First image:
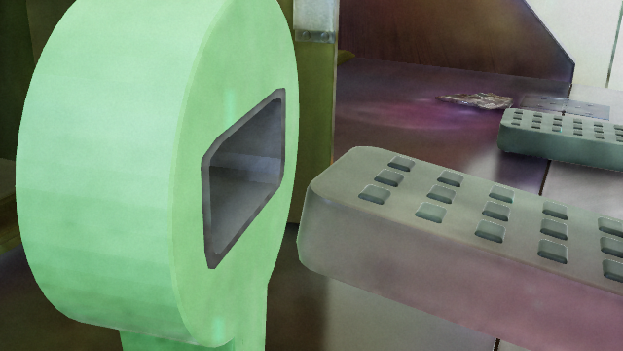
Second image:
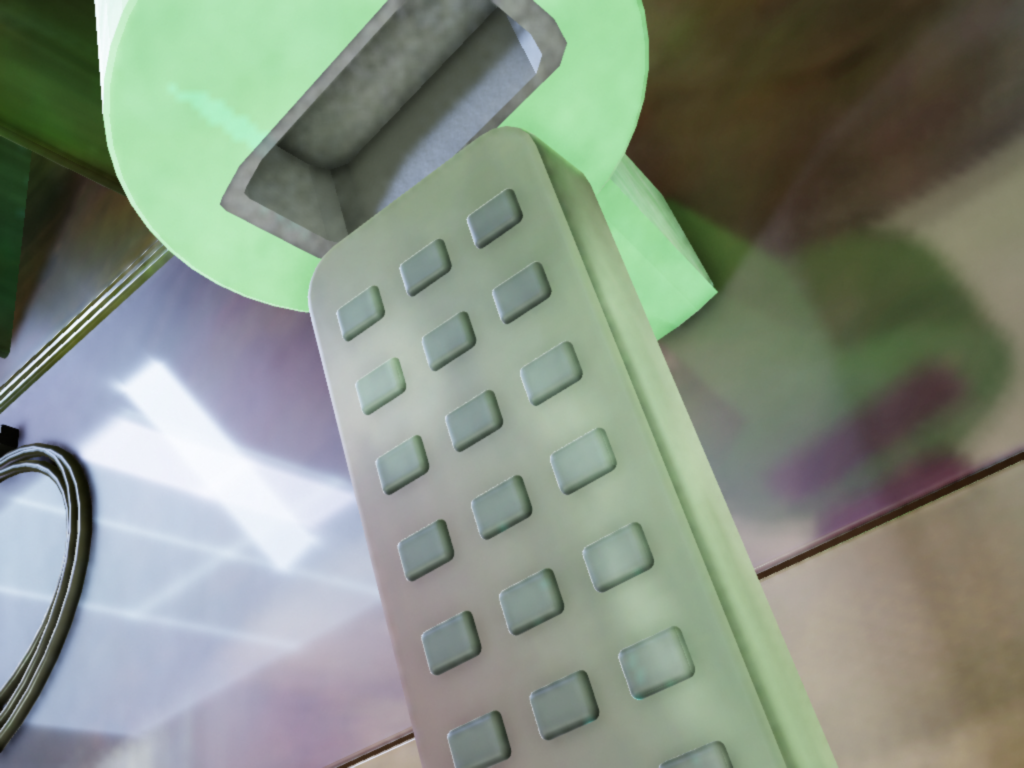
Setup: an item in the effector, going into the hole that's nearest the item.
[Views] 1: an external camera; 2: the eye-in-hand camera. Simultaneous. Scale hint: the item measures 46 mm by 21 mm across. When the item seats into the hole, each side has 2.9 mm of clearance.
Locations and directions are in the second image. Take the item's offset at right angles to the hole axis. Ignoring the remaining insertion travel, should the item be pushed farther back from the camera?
No.
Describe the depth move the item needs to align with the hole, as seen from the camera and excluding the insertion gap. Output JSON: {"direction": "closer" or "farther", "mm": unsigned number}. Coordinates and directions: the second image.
{"direction": "closer", "mm": 4}
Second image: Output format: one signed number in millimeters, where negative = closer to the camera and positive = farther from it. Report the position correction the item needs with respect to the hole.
-4
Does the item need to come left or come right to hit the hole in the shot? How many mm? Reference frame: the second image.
Left, 2 mm
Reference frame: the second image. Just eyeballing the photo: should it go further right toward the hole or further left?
It should go further left.
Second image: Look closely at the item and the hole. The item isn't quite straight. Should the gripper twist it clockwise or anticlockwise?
anticlockwise
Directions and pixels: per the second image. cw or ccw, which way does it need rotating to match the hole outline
ccw
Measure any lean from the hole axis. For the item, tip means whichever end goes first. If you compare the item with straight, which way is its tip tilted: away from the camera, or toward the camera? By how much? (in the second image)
Toward the camera, 10 degrees
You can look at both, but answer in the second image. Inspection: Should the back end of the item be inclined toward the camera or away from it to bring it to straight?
The back end should be inclined 10° toward the camera.
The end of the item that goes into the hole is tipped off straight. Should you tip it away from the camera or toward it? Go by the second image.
away
